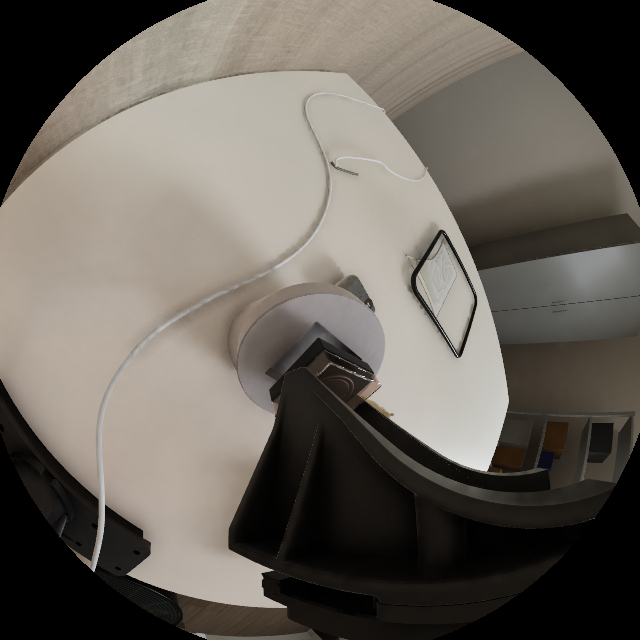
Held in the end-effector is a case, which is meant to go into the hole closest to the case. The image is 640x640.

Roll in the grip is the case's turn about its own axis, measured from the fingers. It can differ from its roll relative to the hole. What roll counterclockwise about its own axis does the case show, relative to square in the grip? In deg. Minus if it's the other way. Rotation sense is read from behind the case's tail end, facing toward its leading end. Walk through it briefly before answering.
Across its leading end, its midline runs from (297, 398) to (346, 351)
Square in the fingers, that would run from (294, 397) to (348, 352)
So it's rolled about 6° counterclockwise
Answer: 6
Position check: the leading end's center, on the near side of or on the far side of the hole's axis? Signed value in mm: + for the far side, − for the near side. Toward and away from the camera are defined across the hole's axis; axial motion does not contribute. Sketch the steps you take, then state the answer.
Leading end at (320, 376), hole at (315, 367)
Gap along the axis ≈ 11.2 mm
Pushed straight in, it lands at (315, 364)
Its miss has a component of 2.3 px to the near side
Scale that way ≈ 1.3 px/mm
Offset = 2.3 / 1.3 = 1.8 mm
Answer: -1.8
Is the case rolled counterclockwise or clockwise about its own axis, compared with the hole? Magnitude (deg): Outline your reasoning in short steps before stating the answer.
Across its leading end, its midline runs from (297, 398) to (346, 351)
Matched to the hole, that would run from (294, 397) to (348, 352)
So it's rolled about 6° counterclockwise
Answer: 6° counterclockwise
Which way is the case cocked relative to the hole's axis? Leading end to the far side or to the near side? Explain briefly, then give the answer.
Leading end at (320, 376)
10 mm back along its center line: (326, 390)
If it were straight, that would be at (325, 388)
The difference has a component of 2.1 px to the far side
At about 1.32 px/mm, that's 2.1 / 1.32 = 1.6 mm
Its tail end leans asin(1.6 / 10) = 9° that way, so its leading end points to the near side
Answer: near side
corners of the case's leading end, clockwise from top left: (317, 336), (368, 363), (322, 405), (268, 389)
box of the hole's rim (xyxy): [264, 320, 363, 402]
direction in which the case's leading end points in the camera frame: [-0.30, -0.55, 0.78]
